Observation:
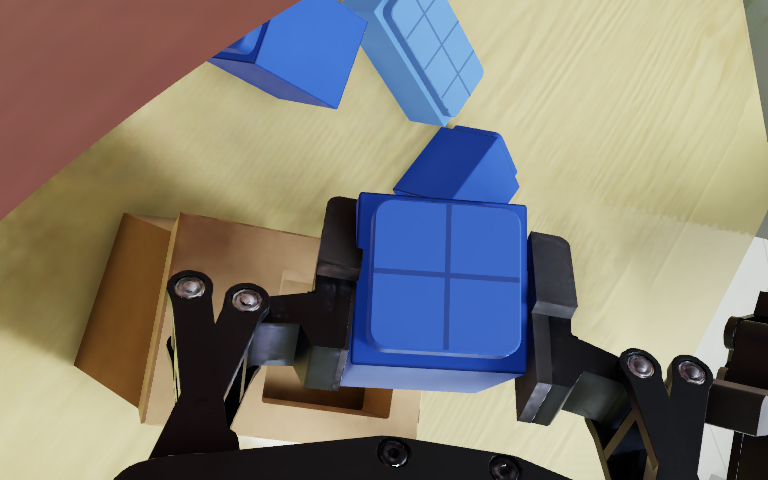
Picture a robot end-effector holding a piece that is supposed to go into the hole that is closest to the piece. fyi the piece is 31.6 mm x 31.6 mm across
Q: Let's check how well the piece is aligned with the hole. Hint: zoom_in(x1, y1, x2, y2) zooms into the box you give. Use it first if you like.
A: zoom_in(150, 100, 530, 480)
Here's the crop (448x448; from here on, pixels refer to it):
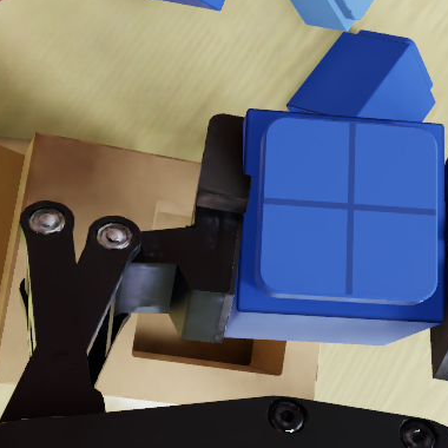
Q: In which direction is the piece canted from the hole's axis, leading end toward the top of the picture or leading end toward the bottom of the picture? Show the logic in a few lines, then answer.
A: Leading end at (305, 256)
30 mm back along its center line: (334, 224)
If it were straight, that would be at (365, 253)
The difference has a component of 28.5 px toward the top of the picture
At about 6.28 px/mm, that's 28.5 / 6.28 = 4.5 mm
Its rear end leans asin(4.5 / 30) = 9° that way, so its leading end points toward the bottom of the picture
Answer: Down
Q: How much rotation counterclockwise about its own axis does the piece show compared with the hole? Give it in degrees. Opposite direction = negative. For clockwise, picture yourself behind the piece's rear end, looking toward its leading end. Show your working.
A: Across its leading end, its midline runs from (222, 251) to (387, 262)
Matched to the hole, that would run from (222, 245) to (387, 268)
So it's rolled about 4° counterclockwise
Answer: 4
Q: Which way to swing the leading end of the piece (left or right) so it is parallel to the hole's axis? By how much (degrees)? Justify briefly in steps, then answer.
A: Leading end at (305, 256)
30 mm back along its center line: (334, 224)
If it were straight, that would be at (365, 253)
The difference has a component of 29.4 px left
At about 5.86 px/mm, that's 29.4 / 5.86 = 5.0 mm
Its rear end leans asin(5.0 / 30) = 10° that way, so its leading end points right
Answer: Left, 10 deg
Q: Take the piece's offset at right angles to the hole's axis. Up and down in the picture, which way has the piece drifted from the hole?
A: Up
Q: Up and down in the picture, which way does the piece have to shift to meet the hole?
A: Down
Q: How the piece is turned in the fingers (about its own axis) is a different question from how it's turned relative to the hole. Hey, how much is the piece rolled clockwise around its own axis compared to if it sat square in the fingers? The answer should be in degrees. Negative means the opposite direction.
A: -6
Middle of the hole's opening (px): (219, 288)
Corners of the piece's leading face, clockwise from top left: (226, 170), (388, 181), (386, 346), (217, 336)
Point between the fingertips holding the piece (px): (341, 187)
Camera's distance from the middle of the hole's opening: 21.8 cm
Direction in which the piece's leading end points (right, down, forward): [-0.12, 0.26, 0.96]
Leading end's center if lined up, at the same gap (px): (263, 291)
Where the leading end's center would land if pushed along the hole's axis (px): (257, 259)
